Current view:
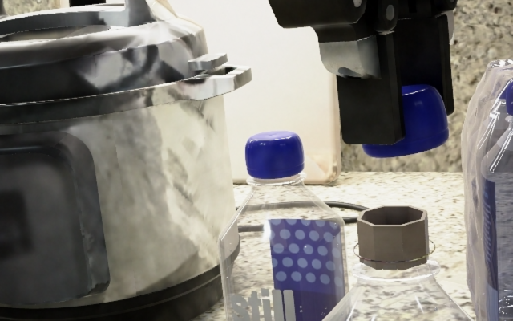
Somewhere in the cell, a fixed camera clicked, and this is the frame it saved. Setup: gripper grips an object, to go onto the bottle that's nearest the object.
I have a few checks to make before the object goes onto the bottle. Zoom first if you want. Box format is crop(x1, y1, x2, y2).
crop(280, 50, 490, 260)
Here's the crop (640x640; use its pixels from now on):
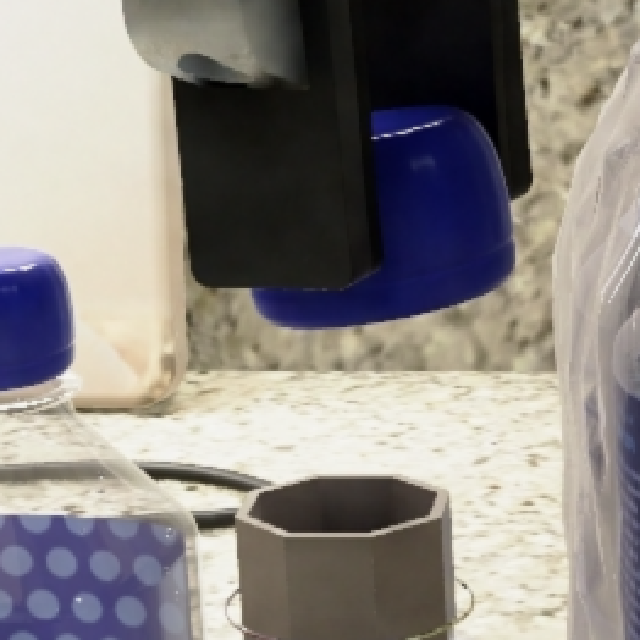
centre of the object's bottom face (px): (386, 295)
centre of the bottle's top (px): (342, 503)
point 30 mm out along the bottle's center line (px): (327, 263)
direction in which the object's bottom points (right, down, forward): [0.21, 0.96, 0.18]
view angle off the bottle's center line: 72 degrees
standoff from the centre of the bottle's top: 25.1 mm
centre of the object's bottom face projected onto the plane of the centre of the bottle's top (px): (397, 495)

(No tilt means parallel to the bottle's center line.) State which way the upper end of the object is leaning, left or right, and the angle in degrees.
Left, 7 degrees

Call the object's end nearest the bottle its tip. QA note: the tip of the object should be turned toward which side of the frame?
Left

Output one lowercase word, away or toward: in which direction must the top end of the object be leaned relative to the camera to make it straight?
toward
